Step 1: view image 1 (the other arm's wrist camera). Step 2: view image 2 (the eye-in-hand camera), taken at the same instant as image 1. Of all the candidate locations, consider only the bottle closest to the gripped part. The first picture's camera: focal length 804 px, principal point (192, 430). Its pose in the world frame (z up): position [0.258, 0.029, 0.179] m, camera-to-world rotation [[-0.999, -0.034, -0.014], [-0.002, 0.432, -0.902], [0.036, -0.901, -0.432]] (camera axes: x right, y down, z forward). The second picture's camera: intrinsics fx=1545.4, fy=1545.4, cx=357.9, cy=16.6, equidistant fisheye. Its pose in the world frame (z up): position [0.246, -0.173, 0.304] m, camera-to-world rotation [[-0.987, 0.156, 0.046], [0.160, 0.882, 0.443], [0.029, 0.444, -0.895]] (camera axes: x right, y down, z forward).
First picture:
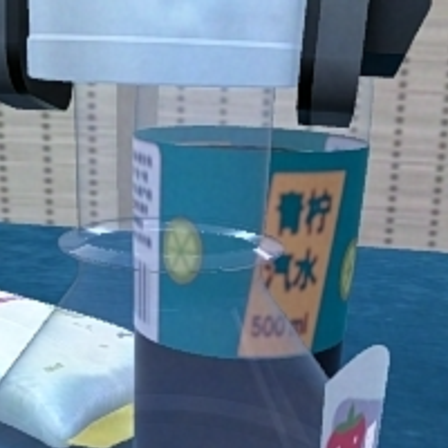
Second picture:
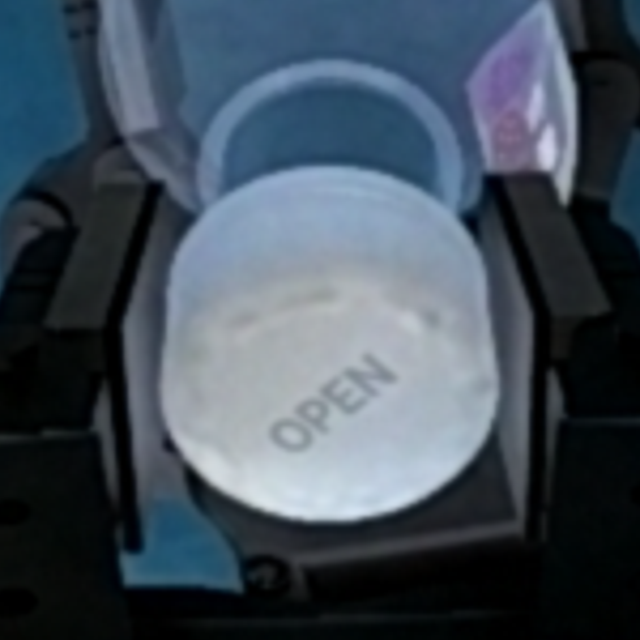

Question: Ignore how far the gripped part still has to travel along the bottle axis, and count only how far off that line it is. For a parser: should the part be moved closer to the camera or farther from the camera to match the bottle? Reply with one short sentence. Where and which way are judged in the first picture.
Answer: It should be moved farther from the camera.

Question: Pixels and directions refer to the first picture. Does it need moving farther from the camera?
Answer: Yes.
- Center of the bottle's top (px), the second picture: (331, 184)
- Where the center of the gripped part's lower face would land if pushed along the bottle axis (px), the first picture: (164, 237)
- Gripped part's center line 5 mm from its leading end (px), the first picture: (168, 35)
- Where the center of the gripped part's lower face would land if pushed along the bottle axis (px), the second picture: (325, 202)
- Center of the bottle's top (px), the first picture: (172, 233)

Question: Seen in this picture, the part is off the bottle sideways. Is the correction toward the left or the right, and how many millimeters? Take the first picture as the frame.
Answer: Toward the right, 1.1 mm

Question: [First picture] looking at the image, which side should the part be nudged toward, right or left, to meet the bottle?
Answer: right
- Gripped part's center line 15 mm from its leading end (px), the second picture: (329, 392)
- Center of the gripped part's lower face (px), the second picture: (327, 301)
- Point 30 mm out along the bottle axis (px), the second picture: (335, 350)
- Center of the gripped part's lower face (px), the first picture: (167, 81)
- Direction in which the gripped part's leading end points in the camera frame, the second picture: [-0.02, -0.43, 0.90]
